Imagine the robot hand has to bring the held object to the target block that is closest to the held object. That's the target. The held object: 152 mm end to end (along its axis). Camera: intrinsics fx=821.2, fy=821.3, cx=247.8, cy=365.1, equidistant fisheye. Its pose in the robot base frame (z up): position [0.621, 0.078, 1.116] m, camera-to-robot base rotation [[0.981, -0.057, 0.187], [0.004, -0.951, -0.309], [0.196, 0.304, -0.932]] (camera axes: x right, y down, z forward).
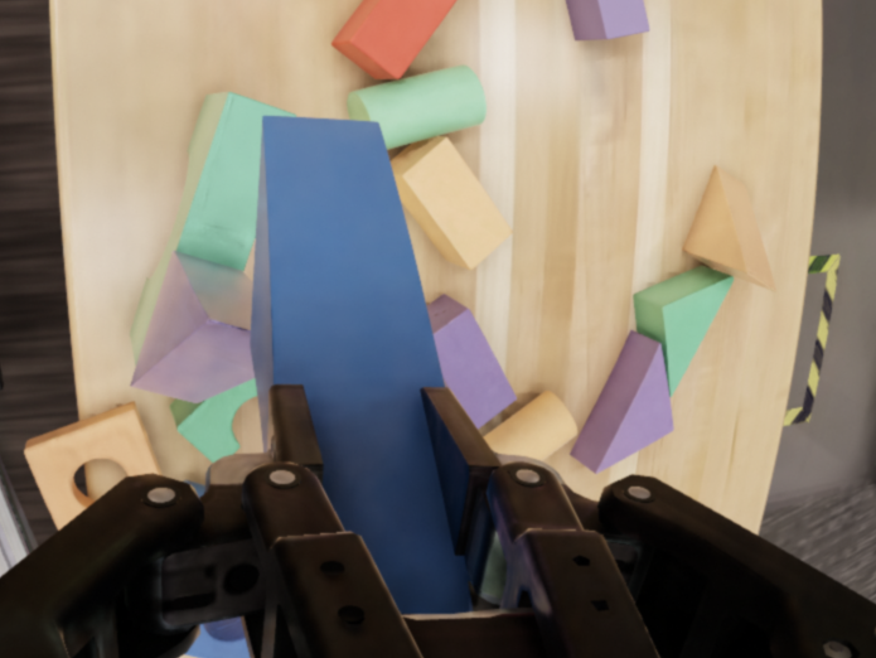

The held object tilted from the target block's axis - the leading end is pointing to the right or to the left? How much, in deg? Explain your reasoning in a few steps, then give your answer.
Leading end at (312, 236)
50 mm back along its center line: (335, 275)
If it were straight, that would be at (364, 266)
The difference has a component of 28.5 px to the left
At about 3.66 px/mm, that's 28.5 / 3.66 = 7.8 mm
Its tail end leans asin(7.8 / 50) = 9° that way, so its leading end points to the right
Answer: right, 9°
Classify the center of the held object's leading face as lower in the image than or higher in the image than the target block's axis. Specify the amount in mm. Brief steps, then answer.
Leading end at (312, 236), target block at (236, 182)
Gap along the axis ≈ 155.3 mm
Pushed straight on, it lands at (228, 188)
Its miss has a component of 5.3 px toward the bottom of the picture
Scale that way ≈ 1.98 px/mm
Offset = 5.3 / 1.98 = 2.7 mm
Answer: lower, 2.7 mm
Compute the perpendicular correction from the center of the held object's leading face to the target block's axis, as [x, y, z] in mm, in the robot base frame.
[4.4, 2.7, 0.0]
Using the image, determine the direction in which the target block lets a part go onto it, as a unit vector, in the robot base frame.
[0.00, 0.00, -1.00]
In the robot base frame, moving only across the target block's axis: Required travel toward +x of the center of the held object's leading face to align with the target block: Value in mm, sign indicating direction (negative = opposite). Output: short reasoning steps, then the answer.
Move to the right ≈ 4.4 mm, along [1.00, 0.00, 0.00]
Move toward the bottom of the picture ≈ -2.7 mm, along [0.00, -1.00, 0.00]
x: 4.4 × 1.0 + -2.7 × 0.0 = 4.4 mm
Answer: +4.4
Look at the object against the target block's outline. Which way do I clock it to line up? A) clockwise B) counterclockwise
A
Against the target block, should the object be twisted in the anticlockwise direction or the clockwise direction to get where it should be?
clockwise
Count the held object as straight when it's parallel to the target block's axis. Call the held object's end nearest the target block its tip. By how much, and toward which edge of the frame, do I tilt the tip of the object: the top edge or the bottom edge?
3° toward the bottom edge
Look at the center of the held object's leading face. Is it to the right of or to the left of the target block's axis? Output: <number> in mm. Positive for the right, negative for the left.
-4.4
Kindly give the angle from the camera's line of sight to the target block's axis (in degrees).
12°
